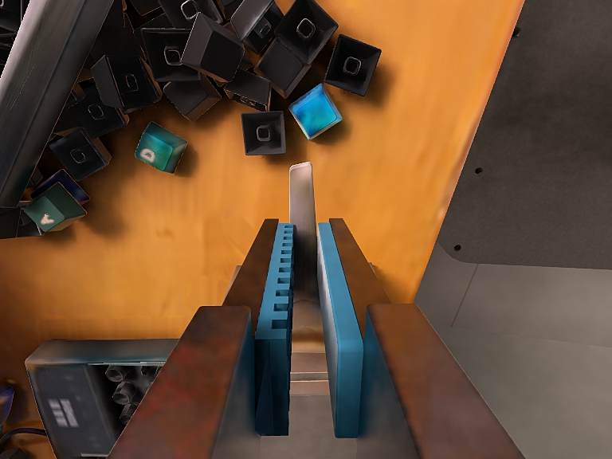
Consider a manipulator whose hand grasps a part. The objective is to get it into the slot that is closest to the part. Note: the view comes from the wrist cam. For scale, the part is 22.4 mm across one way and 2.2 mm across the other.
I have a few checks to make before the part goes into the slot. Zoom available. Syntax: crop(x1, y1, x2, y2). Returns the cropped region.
crop(120, 99, 480, 459)
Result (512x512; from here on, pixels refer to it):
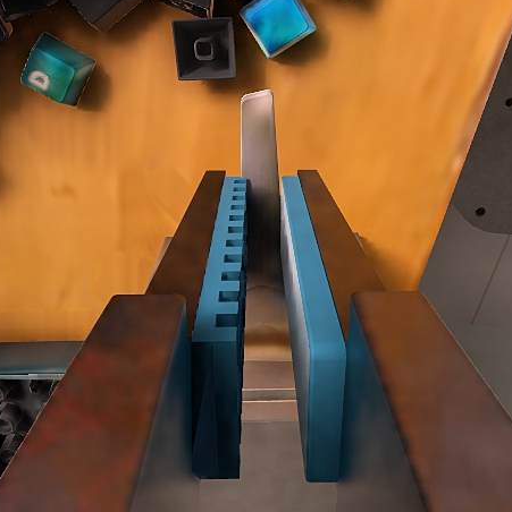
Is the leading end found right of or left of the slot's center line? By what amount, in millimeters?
0 mm
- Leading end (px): (265, 359)
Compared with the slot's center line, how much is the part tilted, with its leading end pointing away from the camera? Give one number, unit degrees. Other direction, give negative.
+1.3
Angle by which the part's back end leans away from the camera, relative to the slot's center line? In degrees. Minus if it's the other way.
-1.3
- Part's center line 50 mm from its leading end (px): (262, 147)
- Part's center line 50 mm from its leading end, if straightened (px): (258, 145)
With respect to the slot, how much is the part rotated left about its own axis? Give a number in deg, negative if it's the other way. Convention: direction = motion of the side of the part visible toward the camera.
-1.2
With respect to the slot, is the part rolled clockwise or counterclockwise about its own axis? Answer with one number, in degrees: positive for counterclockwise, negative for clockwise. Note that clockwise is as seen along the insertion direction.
+1.2
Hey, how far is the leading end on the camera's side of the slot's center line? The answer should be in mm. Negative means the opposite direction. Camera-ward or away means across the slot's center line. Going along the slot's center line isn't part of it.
+2
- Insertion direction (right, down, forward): [0.03, 0.91, 0.41]
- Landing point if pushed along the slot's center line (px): (267, 400)
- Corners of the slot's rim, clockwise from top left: (216, 390), (314, 389), (316, 399), (215, 401)
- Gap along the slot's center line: 12 mm
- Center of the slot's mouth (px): (265, 395)
